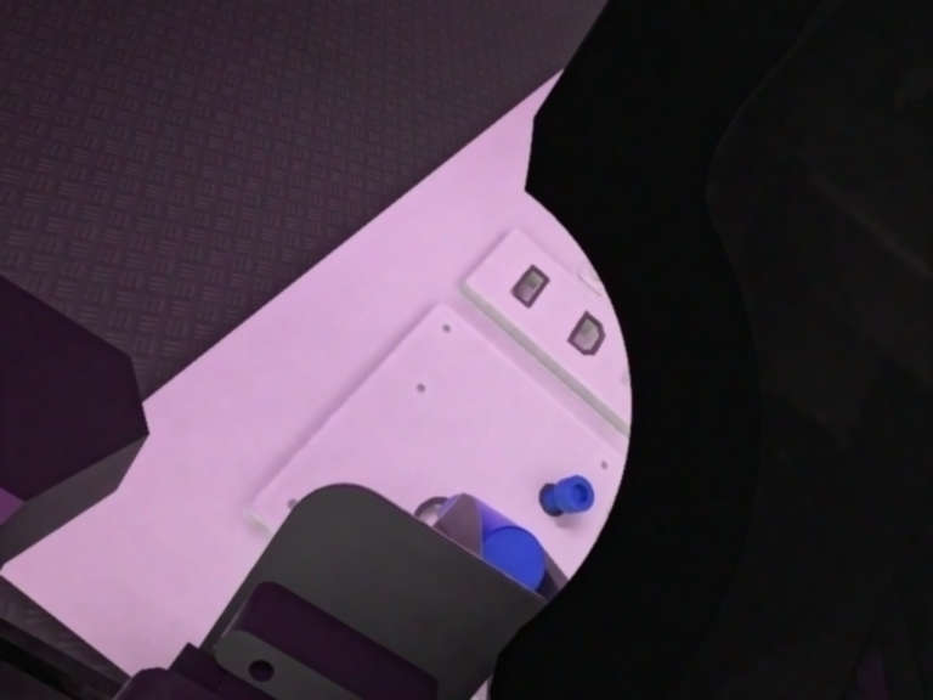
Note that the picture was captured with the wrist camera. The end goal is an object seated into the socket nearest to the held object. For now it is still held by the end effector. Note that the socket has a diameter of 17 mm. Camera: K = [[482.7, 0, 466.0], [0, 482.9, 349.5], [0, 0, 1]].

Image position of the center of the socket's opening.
(439, 529)

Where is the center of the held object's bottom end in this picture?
(462, 520)

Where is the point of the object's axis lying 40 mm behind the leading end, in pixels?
(496, 553)

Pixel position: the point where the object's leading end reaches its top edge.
(457, 493)

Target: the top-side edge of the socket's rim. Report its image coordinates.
(434, 504)

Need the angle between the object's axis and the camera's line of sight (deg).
16°

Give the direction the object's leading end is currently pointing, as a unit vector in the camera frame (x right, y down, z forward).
[-0.21, 0.15, 0.97]

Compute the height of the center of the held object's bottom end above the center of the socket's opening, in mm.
23.4 mm

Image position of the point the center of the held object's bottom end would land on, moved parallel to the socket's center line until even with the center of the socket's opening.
(436, 526)

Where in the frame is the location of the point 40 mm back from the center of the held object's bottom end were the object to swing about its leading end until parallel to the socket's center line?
(525, 504)

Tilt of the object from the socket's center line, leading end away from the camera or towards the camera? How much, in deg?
away, 14°

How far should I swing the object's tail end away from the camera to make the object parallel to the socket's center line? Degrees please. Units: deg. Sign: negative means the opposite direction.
14

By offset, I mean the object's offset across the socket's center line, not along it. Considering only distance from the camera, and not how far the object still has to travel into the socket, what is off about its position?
It is too close to the camera

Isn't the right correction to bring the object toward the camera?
No

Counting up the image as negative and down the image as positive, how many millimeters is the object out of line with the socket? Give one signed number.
-1.3 mm
